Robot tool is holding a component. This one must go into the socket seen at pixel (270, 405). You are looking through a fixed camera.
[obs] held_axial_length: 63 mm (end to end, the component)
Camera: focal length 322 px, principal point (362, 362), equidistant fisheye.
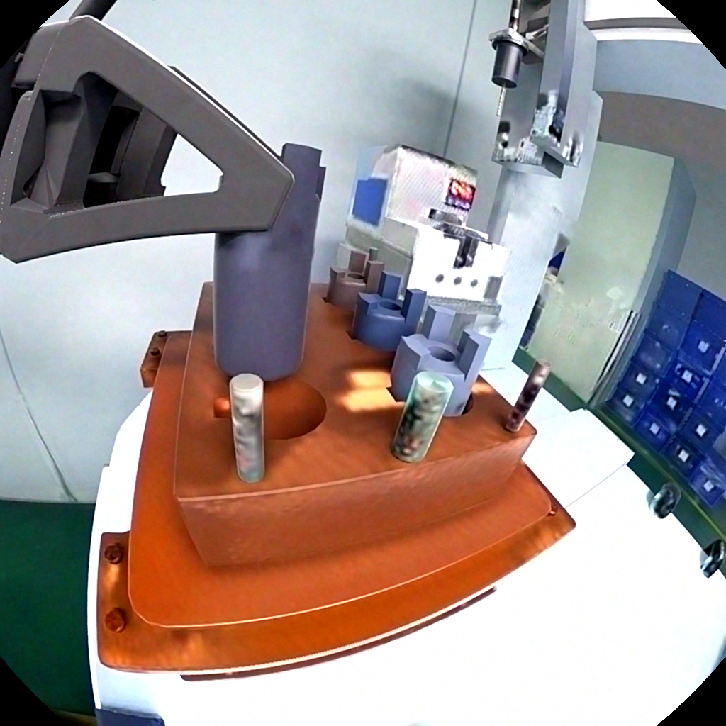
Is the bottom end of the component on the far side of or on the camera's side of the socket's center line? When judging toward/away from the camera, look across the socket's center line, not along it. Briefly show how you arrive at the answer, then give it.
Bottom at (258, 358), socket at (270, 405)
Gap along the axis ≈ 5.9 mm
Pushed straight in, it lands at (258, 374)
Its miss has a component of 31.0 px away from the camera
Scale that way ≈ 1.93 px/mm
Offset = 31.0 / 1.93 = 16.1 mm
So: far side
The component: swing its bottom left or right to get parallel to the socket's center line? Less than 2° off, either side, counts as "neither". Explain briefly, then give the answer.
Bottom at (258, 358)
50 mm back along its center line: (269, 194)
If it were straight, that would be at (270, 194)
The difference has a component of 1.6 px left
At about 3.69 px/mm, that's 1.6 / 3.69 = 0.4 mm
Its top leans asin(0.4 / 50) = 0° that way
So: neither
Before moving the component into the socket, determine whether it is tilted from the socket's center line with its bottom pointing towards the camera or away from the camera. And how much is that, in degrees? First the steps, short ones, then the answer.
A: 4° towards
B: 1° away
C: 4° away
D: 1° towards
If it were straight, the component would be seen about 59° from end-on
It's seen about 63° from end-on
Its top leans 63 - 59 = 4° away from the camera, so its bottom points towards the camera
So: A
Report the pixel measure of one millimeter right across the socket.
3.4
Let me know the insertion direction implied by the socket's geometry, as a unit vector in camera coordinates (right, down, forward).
[-0.18, 0.85, 0.50]
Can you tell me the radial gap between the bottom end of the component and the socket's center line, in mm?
16.5
